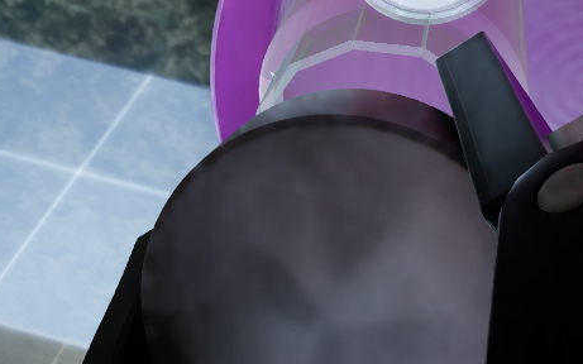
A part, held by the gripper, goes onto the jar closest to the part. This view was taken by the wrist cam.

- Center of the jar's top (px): [377, 155]
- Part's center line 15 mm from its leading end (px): [337, 321]
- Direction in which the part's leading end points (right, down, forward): [0.20, -0.21, 0.96]
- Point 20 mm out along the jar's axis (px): [357, 247]
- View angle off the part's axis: 23.9 deg
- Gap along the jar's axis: 22.8 mm
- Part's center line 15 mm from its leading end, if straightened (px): [334, 361]
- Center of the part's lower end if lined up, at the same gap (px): [354, 262]
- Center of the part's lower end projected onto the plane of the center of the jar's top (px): [378, 156]

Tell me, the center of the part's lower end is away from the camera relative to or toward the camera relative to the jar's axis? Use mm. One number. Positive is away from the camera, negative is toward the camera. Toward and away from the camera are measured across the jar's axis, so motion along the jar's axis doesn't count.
0.1

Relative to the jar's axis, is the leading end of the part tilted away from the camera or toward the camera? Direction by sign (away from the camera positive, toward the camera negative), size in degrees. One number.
19.3

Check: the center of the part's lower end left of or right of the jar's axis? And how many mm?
Right, 0.2 mm
